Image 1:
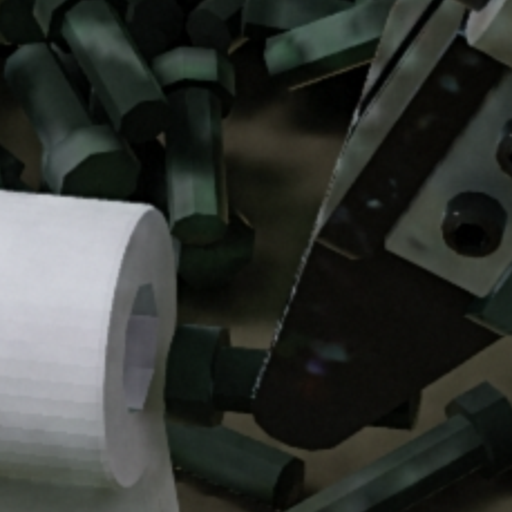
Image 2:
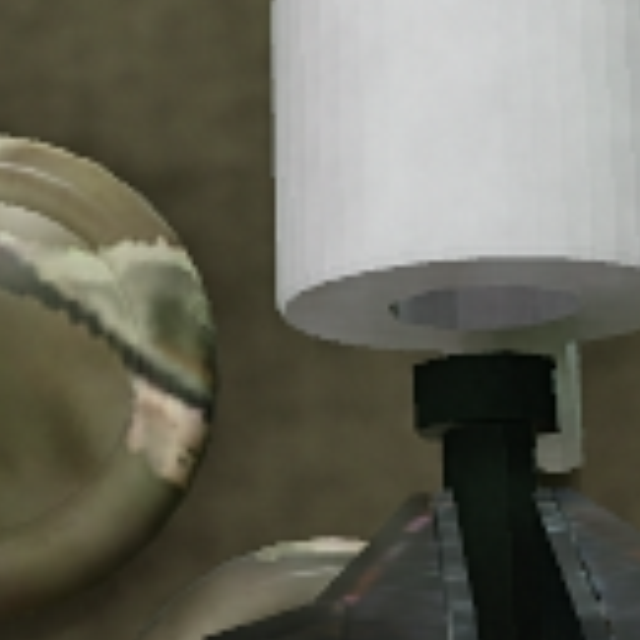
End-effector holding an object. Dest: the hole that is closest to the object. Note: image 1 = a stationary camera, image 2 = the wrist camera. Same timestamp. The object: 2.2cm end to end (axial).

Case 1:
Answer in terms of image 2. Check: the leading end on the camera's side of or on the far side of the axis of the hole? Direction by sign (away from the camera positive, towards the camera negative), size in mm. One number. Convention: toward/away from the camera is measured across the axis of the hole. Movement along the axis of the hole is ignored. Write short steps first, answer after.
Image 2: leading end at (485, 366), hole at (485, 308)
Image 1: leading end at (176, 373), hole at (140, 347)
Let g be the gap along the axis, d the offset away from image 2's camera, and s the offset to the right in image 2
s ≈ -0.2 mm
In image 2 it looks 3.5 mm out along the axis: 0.97 g + 0.23 d = 3.5
In image 1 it looks 1.9 mm across the axis (down is positive): 0.7 d - 0.71 s = 1.9
Solving: g = 3.0 mm, d = 2.5 mm
=> 2.5
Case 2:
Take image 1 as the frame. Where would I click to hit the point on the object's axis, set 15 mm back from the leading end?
(343, 390)
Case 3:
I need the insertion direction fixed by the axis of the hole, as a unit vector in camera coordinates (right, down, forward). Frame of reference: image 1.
[-0.97, -0.10, 0.24]
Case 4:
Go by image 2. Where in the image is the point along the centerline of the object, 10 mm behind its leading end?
(493, 530)
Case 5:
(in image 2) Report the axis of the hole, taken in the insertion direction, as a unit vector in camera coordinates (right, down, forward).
[-0.02, -0.97, 0.24]
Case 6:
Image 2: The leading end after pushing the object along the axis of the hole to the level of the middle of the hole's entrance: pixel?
(483, 318)
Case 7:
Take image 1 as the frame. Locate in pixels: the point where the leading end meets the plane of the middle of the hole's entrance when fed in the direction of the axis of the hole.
(143, 370)
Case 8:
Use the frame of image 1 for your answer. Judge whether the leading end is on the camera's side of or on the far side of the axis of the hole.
Far side
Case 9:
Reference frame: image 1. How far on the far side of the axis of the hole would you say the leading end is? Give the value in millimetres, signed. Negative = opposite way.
1.7
